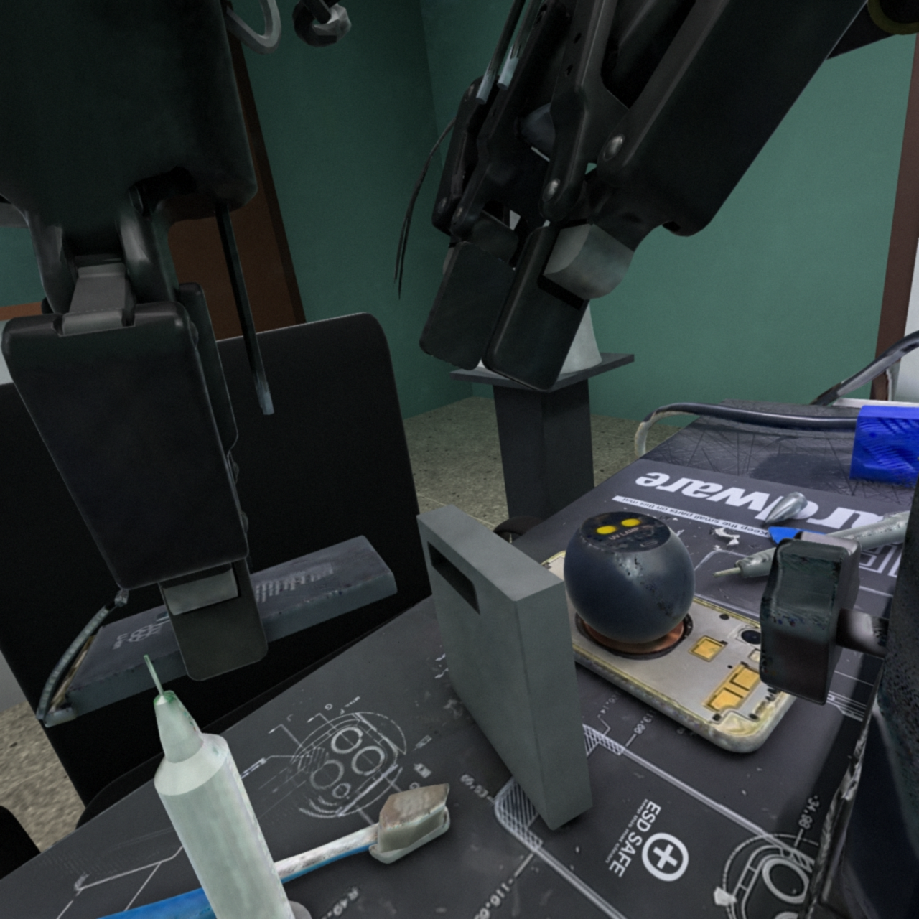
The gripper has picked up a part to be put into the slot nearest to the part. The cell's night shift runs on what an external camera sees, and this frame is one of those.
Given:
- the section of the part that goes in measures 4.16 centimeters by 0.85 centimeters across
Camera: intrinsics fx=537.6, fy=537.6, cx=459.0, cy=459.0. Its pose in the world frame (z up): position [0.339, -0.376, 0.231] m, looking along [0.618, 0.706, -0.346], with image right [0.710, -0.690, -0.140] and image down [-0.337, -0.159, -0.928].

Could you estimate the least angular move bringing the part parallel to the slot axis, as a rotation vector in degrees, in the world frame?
[0, 1, 0]
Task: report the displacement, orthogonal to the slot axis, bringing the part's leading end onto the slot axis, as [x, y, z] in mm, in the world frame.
[1.4, 3.9, -18.7]
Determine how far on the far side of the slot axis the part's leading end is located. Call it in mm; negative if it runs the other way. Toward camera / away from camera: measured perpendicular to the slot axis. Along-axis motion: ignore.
-13.3
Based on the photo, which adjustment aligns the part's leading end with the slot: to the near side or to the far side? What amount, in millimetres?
13.3 mm to the far side
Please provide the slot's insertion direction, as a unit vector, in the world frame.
[0.94, -0.33, 0.00]
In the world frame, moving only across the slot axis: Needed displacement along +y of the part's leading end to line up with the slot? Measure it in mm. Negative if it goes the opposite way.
3.9
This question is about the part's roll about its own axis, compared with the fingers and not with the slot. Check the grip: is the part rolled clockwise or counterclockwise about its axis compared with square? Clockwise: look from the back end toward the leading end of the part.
Counterclockwise
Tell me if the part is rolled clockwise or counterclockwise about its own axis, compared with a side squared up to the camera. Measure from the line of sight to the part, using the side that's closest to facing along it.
Clockwise
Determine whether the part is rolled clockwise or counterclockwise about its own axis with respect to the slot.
Counterclockwise
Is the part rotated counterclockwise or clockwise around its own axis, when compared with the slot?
Counterclockwise
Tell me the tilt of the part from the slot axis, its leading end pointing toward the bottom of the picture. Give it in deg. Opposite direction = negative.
-1
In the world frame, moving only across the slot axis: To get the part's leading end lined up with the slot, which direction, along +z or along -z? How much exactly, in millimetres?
18.7 mm -z
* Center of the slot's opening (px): [450, 573]
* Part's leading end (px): [380, 559]
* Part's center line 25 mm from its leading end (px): [312, 584]
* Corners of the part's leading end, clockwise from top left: [364, 533], [395, 569], [400, 592], [369, 551]
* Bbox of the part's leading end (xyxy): [364, 533, 400, 592]
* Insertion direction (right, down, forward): [0.90, -0.27, 0.35]
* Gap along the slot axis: 26.9 mm
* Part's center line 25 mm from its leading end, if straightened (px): [312, 583]
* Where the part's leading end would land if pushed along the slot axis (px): [447, 536]
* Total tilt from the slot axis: 1°
